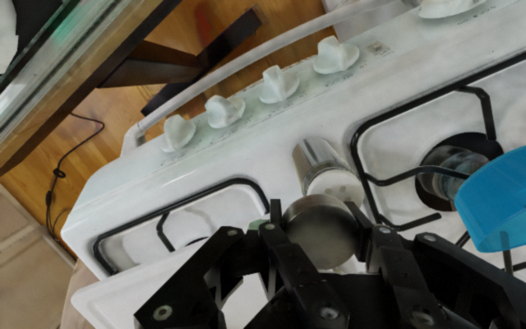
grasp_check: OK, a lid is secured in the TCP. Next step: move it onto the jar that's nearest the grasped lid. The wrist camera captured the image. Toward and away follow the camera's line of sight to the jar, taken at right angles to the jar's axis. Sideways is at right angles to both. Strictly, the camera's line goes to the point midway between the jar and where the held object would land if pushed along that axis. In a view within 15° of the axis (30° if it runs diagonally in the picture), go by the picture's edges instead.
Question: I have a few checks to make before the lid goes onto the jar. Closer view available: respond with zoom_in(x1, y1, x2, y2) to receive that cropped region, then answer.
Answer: zoom_in(190, 80, 390, 280)
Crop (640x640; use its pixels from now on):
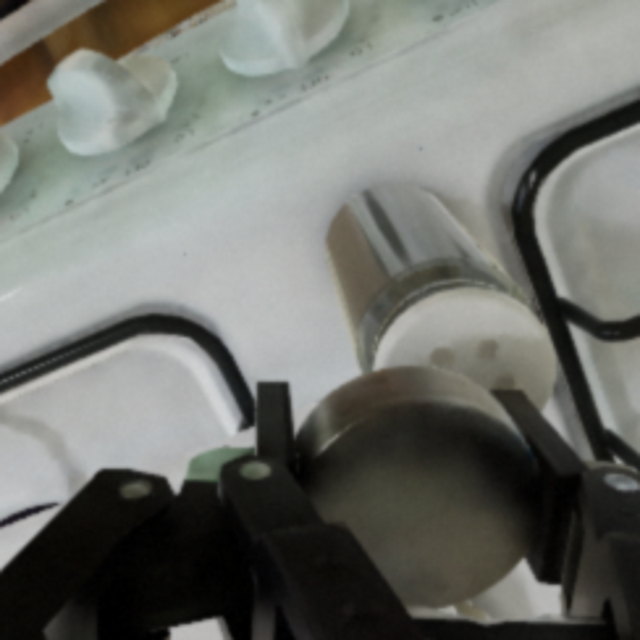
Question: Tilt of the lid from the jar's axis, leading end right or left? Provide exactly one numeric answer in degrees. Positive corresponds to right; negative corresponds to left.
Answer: -0.6
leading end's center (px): (402, 467)
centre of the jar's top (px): (467, 380)
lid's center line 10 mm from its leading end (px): (413, 499)
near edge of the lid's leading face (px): (358, 374)
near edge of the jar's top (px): (435, 305)
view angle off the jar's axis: 32.3 degrees
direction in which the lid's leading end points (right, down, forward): [0.01, -0.33, 0.95]
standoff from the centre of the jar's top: 25 mm
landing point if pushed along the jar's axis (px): (380, 400)
